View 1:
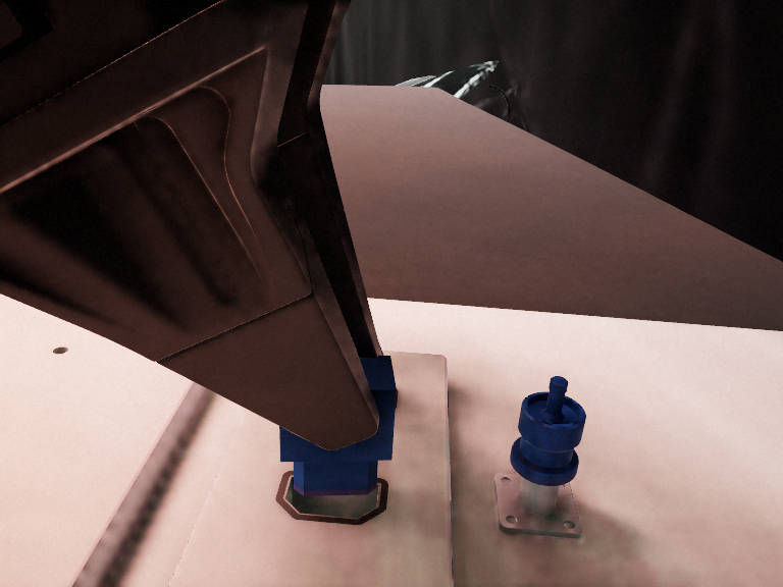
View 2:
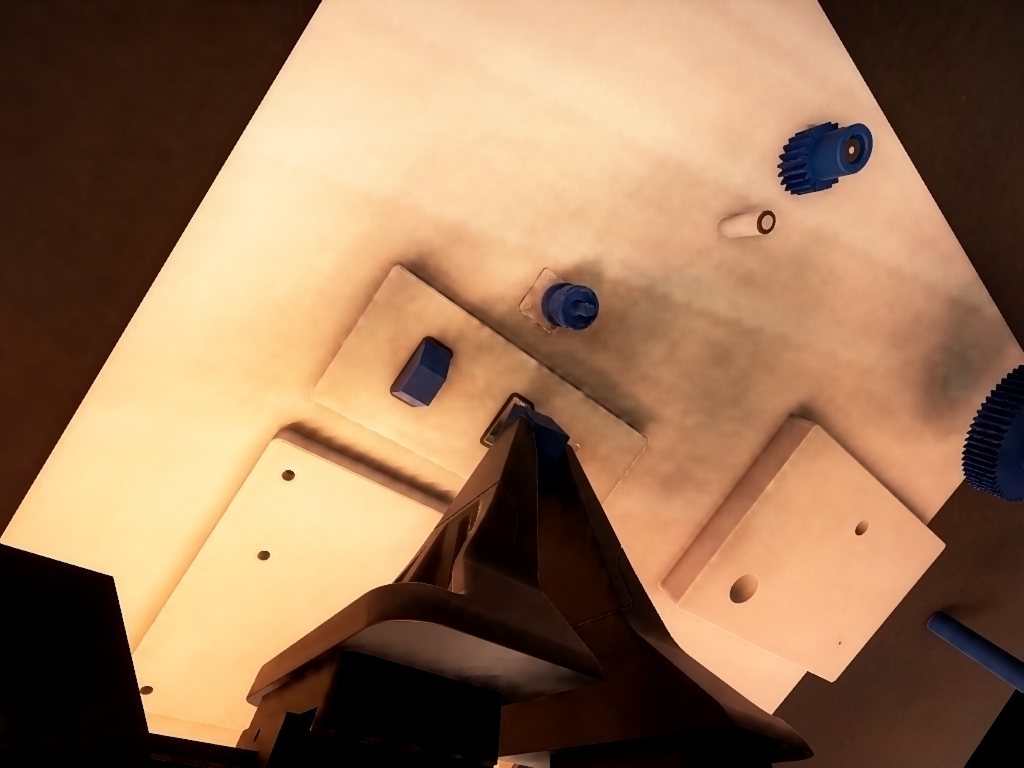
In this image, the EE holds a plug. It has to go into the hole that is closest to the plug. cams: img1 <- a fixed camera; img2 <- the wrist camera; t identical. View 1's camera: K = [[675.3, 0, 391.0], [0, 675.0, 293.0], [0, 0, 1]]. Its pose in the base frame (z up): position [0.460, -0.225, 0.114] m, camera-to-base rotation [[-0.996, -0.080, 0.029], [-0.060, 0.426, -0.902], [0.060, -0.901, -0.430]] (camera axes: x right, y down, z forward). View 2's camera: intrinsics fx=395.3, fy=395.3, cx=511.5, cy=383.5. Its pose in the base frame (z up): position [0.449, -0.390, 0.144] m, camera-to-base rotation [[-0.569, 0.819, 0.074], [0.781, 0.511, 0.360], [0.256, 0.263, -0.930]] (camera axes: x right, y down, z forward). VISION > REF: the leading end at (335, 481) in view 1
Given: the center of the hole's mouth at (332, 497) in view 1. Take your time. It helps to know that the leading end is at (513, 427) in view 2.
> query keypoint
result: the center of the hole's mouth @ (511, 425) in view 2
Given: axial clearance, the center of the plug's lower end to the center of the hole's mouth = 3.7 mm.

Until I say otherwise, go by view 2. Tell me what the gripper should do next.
It's lined up and straight, so guide it straight in.
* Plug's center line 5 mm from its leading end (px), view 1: (335, 462)
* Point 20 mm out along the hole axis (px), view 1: (334, 416)
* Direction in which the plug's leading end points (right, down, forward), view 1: [-0.05, 0.90, 0.43]
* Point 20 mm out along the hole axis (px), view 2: (527, 448)
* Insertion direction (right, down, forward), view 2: [-0.26, -0.26, 0.93]
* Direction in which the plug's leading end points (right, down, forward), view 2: [-0.25, -0.27, 0.93]
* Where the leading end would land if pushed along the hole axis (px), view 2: (510, 424)
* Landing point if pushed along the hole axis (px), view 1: (334, 495)
